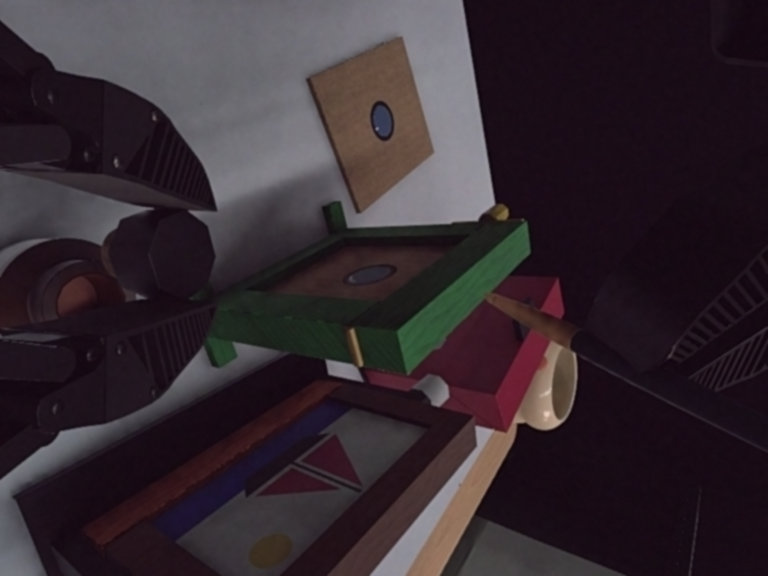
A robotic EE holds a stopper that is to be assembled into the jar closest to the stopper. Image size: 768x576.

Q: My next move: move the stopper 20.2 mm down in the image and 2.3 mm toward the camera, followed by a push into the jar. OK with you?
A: No. Swing the stopper's tail end 17° toward the camera, pivoting on its leading end. Then make that move, and push it straight in.
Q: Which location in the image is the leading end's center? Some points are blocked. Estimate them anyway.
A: (123, 253)
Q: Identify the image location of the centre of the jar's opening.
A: (92, 304)
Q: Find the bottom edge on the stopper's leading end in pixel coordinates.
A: (121, 280)
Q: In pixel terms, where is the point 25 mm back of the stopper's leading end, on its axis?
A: (176, 254)
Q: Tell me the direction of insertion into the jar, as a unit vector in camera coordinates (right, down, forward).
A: [-0.79, -0.05, 0.61]
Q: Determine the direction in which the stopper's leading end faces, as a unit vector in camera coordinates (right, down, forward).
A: [-0.94, -0.05, 0.35]
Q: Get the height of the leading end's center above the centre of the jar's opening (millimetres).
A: 17.1 mm
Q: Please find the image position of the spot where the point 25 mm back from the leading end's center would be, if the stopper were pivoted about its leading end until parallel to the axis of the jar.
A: (157, 253)
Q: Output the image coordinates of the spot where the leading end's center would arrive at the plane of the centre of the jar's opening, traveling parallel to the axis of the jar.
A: (103, 253)
